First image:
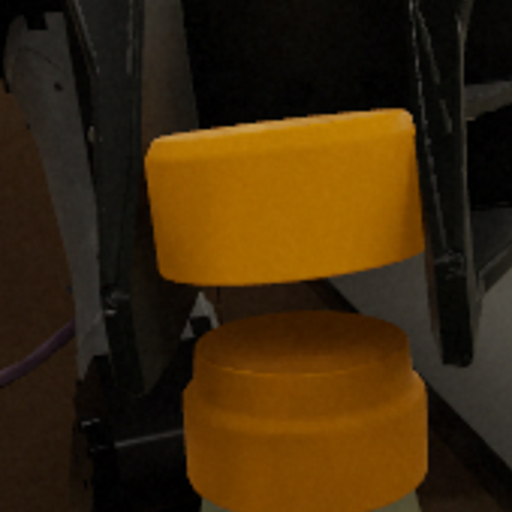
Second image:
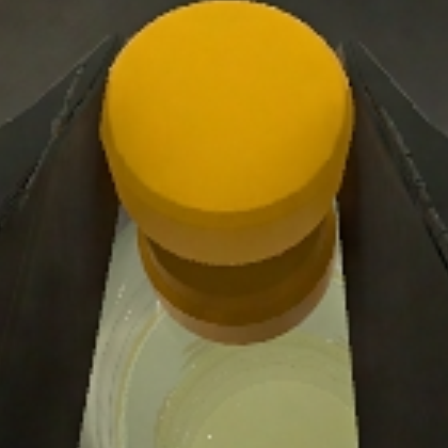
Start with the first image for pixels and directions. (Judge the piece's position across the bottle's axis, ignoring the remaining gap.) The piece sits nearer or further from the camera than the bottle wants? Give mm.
Nearer, 3.3 mm.
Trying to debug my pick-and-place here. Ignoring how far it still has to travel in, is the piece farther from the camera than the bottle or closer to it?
Closer
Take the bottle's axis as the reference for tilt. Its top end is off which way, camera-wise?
Away from the camera.
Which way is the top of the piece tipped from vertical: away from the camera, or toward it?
away
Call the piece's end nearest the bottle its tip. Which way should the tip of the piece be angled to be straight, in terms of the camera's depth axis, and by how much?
Away from the camera, 3.0°
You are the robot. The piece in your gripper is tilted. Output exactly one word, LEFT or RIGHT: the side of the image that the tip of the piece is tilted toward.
RIGHT
